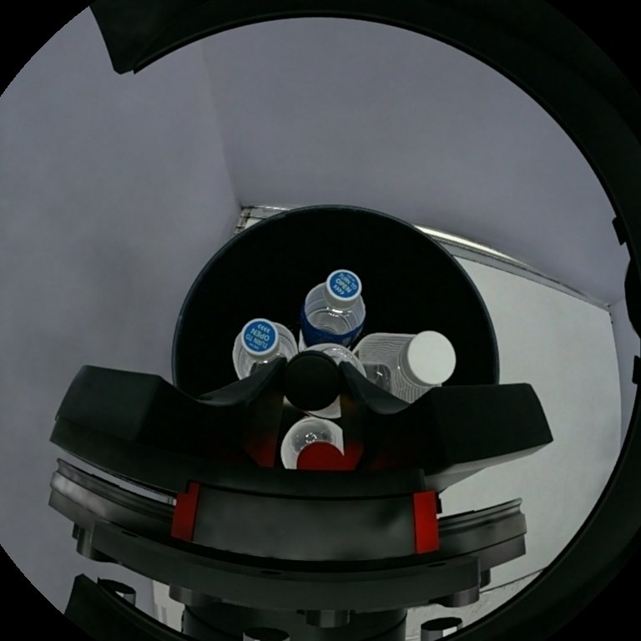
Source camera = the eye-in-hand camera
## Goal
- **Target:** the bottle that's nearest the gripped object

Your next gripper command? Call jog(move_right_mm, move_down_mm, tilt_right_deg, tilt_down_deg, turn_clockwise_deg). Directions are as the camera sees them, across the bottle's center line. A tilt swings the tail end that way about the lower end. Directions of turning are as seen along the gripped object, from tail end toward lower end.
jog(15.4, -10.1, 3, -22, 0)
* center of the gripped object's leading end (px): (311, 378)
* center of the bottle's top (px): (336, 366)
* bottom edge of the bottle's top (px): (336, 386)
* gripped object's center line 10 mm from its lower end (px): (311, 383)
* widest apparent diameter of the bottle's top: 40 px
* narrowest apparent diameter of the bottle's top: 39 px
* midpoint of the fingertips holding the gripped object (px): (312, 356)
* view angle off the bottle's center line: 13°
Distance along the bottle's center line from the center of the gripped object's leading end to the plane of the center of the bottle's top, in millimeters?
Unclear from nearly end-on: probably 13 to 30 mm. A look from the side would settle it.
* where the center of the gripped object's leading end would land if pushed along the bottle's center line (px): (310, 382)
